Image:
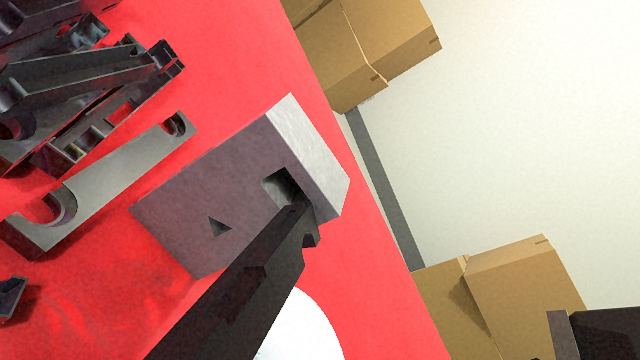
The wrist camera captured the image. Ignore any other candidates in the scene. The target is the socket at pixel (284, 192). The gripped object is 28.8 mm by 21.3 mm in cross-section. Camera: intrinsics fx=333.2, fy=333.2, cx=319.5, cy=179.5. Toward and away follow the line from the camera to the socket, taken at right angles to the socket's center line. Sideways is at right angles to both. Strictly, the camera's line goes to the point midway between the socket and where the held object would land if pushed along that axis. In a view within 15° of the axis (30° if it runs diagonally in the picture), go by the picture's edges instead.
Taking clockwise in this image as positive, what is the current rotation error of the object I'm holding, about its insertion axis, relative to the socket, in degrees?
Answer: +19°
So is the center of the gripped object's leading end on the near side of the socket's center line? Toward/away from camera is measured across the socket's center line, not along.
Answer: No
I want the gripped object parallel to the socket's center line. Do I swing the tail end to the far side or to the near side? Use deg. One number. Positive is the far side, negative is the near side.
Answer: 5
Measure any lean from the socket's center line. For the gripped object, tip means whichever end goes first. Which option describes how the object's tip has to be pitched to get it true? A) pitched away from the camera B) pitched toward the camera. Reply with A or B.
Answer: B
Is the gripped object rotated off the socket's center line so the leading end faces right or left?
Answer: Right
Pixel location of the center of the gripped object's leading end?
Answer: x=302, y=221
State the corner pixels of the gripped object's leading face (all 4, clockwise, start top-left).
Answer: x=284, y=205, x=311, y=202, x=321, y=238, x=294, y=240
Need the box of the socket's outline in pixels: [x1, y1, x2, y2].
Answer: [258, 166, 311, 215]
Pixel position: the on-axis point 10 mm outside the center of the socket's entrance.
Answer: x=280, y=199
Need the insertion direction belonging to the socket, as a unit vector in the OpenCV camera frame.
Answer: [0.21, -0.47, 0.86]
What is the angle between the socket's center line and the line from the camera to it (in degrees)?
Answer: 36°
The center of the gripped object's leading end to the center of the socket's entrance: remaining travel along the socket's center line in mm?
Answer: 5 mm
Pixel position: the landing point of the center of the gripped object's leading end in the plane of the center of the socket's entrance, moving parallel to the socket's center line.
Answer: x=304, y=218
